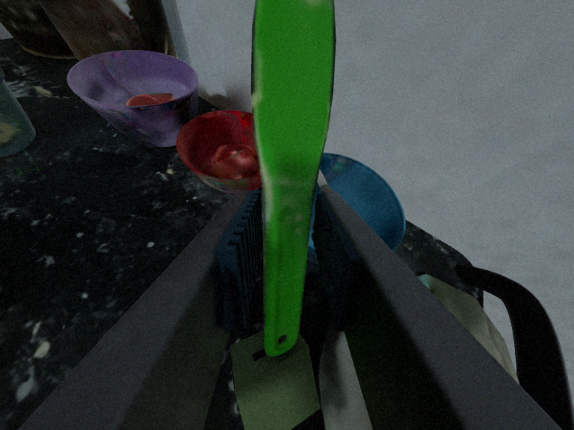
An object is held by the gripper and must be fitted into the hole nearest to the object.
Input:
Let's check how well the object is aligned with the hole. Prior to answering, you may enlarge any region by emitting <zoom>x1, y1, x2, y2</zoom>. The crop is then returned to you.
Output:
<zoom>190, 240, 380, 430</zoom>
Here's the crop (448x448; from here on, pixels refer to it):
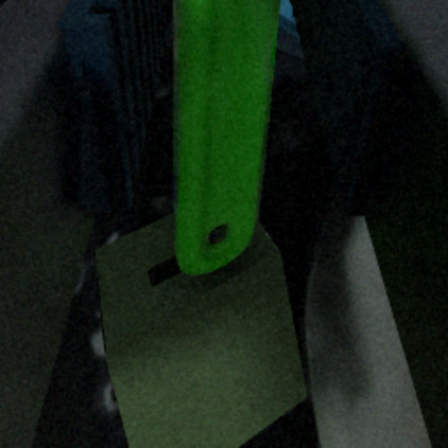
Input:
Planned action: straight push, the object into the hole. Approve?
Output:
No. Swing the object's rear end 9.6° left and 14.4° away from the camera, pivoting on its leading end. Twist it 3.3° clockwise, as seen from its rear end. Move the object 5.0 mm left and 7.2 mm away from the camera. Then guide it straight in.
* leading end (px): (216, 262)
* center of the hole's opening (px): (193, 255)
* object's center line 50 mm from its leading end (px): (226, 85)
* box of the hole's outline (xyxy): [146, 227, 238, 287]
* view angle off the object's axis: 33.0°
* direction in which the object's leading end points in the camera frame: [-0.05, 0.94, 0.33]
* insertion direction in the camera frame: [0.18, 0.97, 0.14]
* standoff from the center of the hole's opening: 2.8 mm
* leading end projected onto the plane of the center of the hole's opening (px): (218, 273)
